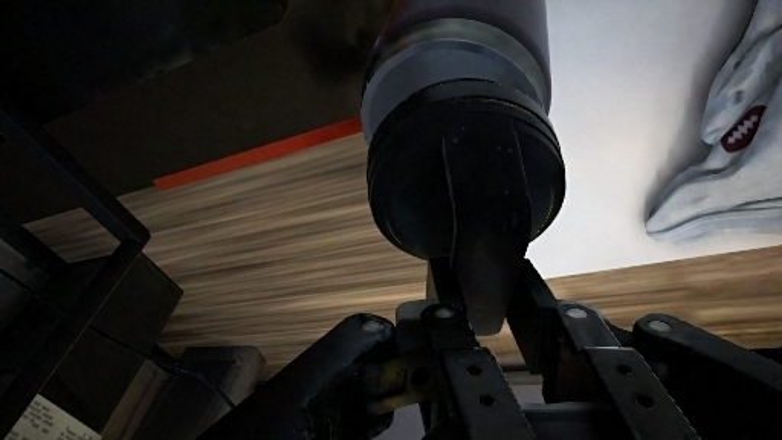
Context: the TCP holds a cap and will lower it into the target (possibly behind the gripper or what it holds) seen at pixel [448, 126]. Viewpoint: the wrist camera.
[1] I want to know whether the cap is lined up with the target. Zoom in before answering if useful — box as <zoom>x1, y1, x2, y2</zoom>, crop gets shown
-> <zoom>190, 0, 590, 400</zoom>
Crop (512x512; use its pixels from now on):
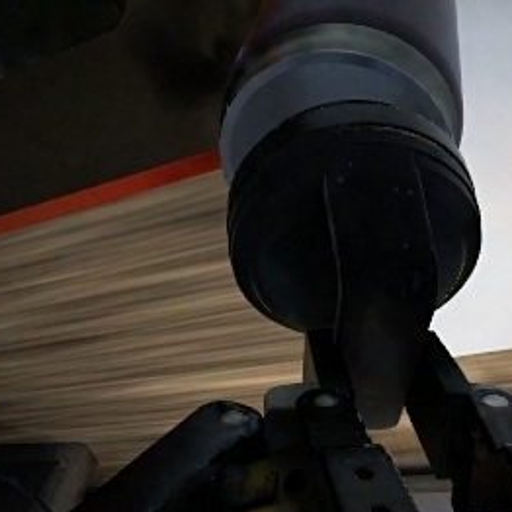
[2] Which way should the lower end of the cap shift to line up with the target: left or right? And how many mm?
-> 5.9 mm left
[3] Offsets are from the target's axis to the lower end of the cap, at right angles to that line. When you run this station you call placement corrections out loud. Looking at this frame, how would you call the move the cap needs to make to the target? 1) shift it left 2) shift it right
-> 1
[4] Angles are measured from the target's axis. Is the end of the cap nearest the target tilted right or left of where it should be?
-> left
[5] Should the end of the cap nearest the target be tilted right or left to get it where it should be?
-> right
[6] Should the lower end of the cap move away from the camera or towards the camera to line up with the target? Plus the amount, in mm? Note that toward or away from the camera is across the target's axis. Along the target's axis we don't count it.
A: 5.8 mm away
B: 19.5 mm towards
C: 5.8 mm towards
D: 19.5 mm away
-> C
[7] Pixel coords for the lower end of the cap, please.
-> (344, 192)
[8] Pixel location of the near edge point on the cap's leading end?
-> (362, 99)
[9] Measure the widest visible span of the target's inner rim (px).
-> 211
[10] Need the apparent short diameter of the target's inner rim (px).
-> 178
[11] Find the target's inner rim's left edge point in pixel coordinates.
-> (228, 146)
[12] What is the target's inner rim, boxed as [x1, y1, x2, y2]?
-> [229, 62, 439, 241]
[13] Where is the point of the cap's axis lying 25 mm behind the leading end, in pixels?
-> (352, 244)
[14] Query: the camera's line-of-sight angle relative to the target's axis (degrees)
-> 34
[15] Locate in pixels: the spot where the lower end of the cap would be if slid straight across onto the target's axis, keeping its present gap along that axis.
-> (329, 175)
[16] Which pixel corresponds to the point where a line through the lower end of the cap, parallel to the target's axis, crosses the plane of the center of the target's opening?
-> (346, 179)
